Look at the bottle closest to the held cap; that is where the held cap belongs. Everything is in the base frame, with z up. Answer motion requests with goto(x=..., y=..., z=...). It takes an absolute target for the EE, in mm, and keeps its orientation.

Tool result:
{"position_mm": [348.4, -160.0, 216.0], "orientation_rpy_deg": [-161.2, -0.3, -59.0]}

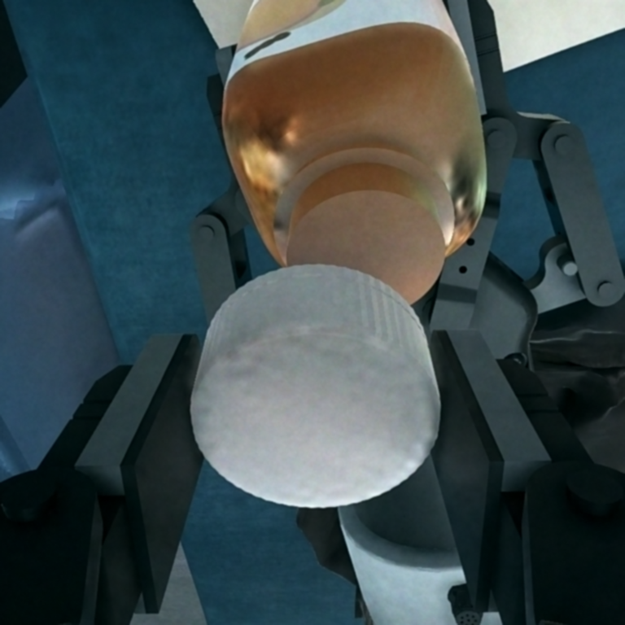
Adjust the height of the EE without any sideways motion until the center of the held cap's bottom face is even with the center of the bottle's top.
goto(x=348.4, y=-160.0, z=190.9)
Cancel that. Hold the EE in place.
goto(x=348.4, y=-160.0, z=216.0)
